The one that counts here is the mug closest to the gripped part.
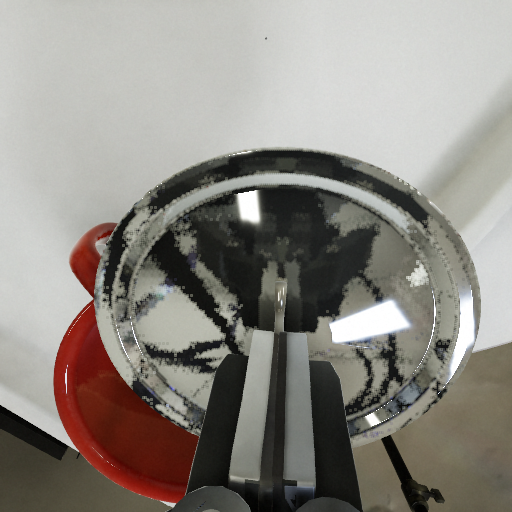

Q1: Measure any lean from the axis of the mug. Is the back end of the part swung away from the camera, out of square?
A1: Yes

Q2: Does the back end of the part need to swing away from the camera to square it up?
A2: No

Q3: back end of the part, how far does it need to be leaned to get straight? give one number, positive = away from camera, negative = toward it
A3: -14°

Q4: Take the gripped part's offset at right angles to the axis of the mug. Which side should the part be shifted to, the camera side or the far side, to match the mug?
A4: The far side, 37 mm.

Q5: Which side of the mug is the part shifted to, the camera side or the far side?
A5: The camera side, 37 mm.

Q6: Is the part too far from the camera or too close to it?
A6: Too close to the camera, by 37 mm.

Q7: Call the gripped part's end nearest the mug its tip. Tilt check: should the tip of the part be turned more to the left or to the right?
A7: left

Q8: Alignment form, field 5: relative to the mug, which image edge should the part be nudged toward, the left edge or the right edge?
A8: Left edge
